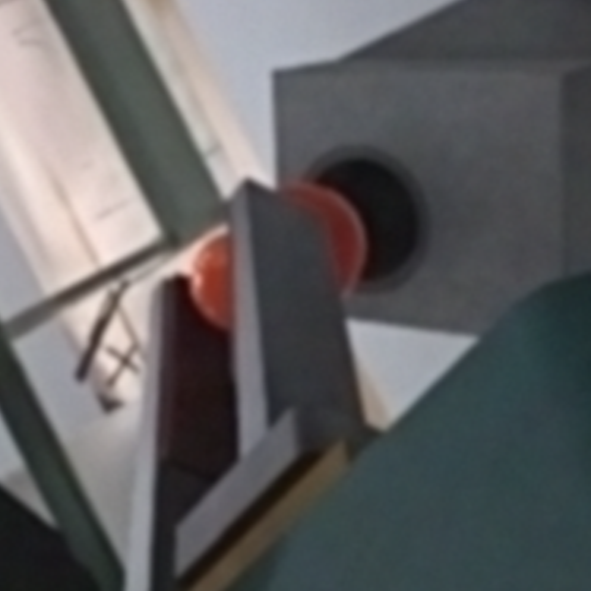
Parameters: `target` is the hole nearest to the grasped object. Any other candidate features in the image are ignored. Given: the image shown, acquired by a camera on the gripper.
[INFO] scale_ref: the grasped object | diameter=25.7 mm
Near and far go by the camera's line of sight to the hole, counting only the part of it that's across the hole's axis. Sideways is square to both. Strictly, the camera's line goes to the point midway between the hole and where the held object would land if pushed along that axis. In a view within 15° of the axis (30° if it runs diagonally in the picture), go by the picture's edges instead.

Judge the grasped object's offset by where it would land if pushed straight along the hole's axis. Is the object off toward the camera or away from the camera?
away from the camera

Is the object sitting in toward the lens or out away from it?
out
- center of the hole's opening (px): (360, 219)
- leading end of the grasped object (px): (319, 239)
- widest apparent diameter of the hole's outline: 126 px
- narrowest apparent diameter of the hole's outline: 108 px
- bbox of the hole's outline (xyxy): [306, 157, 418, 281]
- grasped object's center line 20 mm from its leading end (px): (269, 263)
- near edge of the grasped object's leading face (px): (359, 217)
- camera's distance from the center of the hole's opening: 20.8 cm
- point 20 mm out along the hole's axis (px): (316, 243)
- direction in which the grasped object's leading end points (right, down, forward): [0.44, -0.06, 0.90]
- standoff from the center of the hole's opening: 9 mm
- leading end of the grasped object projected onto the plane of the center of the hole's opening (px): (338, 229)
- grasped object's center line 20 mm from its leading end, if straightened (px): (269, 264)
